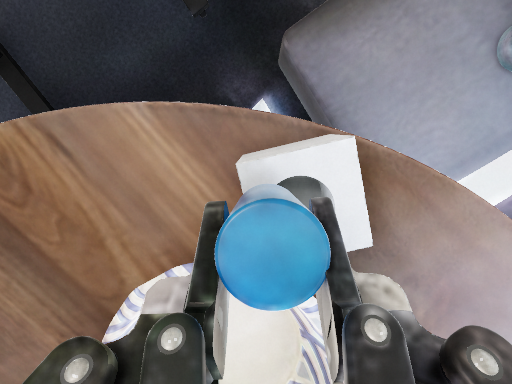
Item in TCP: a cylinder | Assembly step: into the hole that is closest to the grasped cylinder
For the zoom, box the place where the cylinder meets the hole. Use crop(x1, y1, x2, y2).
crop(160, 110, 380, 330)
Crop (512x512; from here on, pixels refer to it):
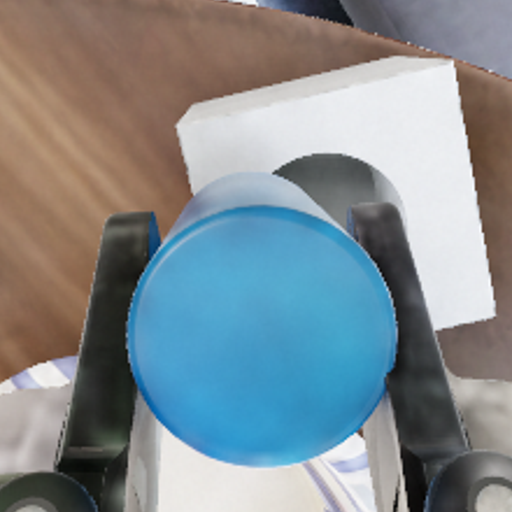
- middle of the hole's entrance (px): [325, 232]
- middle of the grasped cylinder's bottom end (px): [250, 245]
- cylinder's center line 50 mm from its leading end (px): [258, 316]
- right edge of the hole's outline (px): [406, 213]
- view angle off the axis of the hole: 17°
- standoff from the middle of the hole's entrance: 5.0 mm
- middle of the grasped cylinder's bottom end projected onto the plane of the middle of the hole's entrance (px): [250, 238]
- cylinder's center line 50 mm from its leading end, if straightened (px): [256, 360]
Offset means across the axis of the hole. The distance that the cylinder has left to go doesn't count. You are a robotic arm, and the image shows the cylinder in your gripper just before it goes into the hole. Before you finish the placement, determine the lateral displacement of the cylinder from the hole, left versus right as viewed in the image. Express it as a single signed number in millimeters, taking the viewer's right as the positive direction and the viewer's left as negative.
-14.7 mm
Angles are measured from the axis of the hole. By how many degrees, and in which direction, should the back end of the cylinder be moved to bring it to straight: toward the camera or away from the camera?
6°, away from the camera
